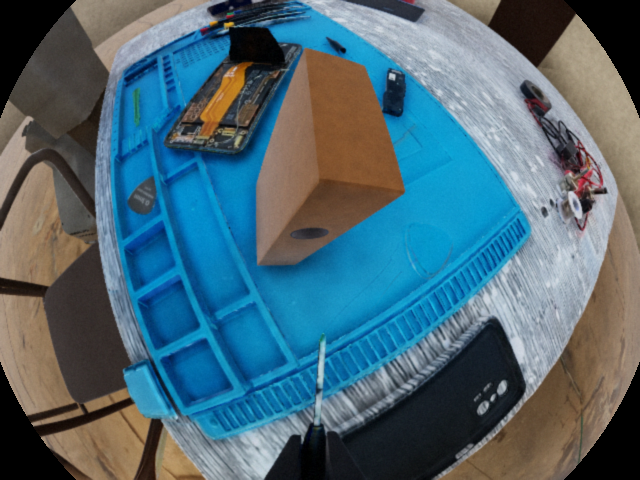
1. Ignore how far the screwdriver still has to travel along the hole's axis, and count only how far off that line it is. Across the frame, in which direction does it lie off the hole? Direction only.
right
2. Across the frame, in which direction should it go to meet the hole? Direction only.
left
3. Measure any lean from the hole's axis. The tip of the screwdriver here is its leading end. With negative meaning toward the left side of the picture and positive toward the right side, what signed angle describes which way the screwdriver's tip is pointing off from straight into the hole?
+9°
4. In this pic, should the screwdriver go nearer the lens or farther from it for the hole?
Nearer
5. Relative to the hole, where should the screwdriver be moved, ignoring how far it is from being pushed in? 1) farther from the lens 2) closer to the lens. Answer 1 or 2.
2
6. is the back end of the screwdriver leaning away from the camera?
no
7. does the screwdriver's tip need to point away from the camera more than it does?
no
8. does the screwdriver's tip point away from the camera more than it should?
yes
